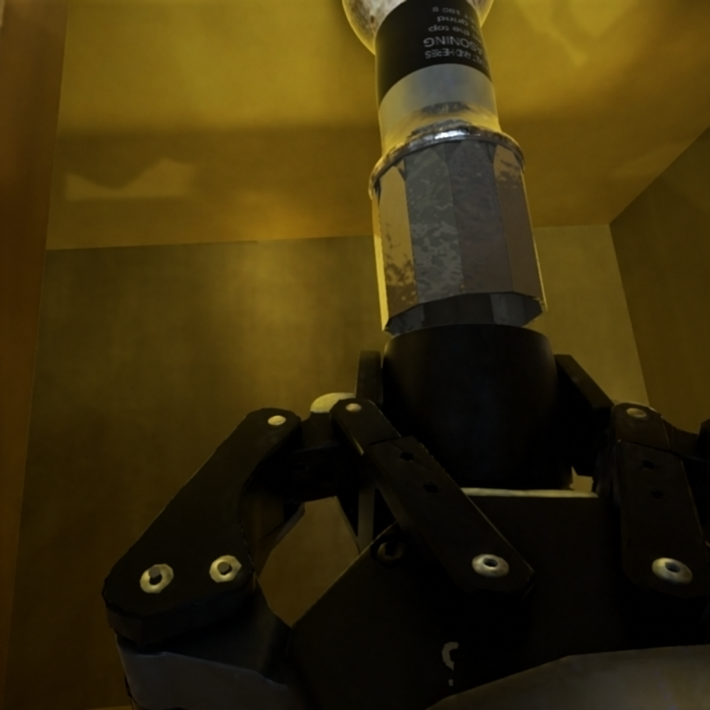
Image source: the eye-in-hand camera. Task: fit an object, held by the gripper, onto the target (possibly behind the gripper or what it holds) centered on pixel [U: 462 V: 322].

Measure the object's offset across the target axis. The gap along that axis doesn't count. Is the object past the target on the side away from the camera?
Yes

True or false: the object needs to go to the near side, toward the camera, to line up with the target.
True

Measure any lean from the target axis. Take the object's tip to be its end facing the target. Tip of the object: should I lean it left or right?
Left.

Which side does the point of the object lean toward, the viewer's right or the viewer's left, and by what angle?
The viewer's right, 6°
